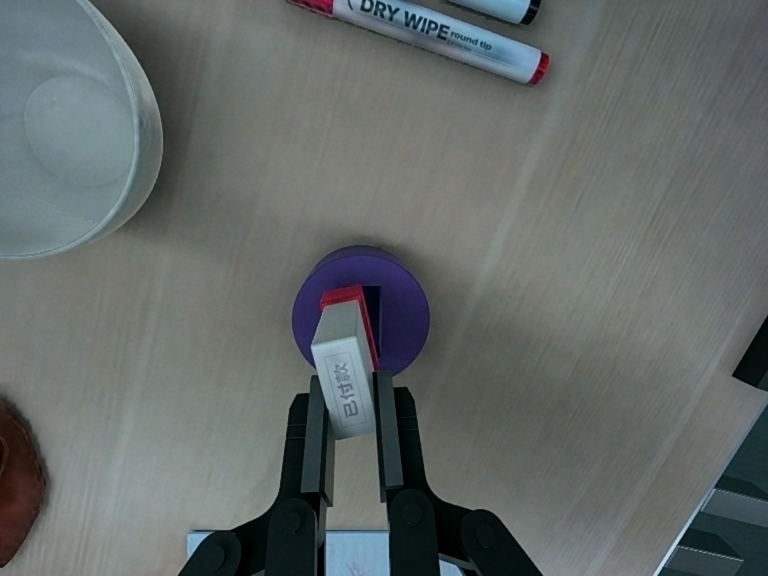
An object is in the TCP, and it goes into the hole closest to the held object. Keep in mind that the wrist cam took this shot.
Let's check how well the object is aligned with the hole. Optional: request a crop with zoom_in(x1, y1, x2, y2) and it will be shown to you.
zoom_in(220, 220, 420, 420)
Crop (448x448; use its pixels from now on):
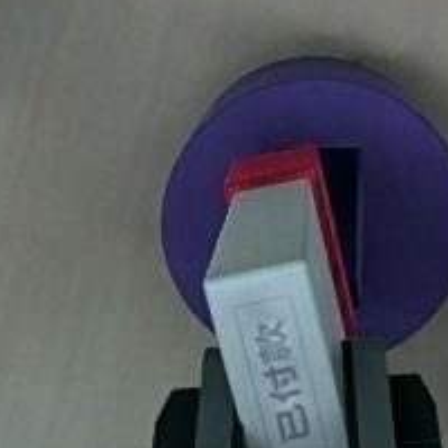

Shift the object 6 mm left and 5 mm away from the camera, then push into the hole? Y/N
No. That move goes the wrong way. Turn the object 12.1° clockwise, as seen from its back end. Shift the object 6 mm right and 5 mm away from the camera. Then guide it straight in.

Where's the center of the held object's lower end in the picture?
(293, 232)

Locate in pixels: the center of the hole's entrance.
(317, 230)

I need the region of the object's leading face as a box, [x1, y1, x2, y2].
[232, 142, 351, 319]

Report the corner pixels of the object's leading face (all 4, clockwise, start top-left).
(232, 160), (316, 142), (351, 301), (272, 319)

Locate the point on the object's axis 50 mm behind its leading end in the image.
(285, 332)

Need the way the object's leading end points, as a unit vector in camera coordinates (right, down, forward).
[-0.06, -0.22, 0.97]

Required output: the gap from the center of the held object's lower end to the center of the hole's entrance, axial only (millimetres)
14 mm

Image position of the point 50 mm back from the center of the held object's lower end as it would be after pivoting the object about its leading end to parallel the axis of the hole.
(289, 339)

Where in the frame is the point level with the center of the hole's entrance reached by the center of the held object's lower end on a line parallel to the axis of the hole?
(294, 212)
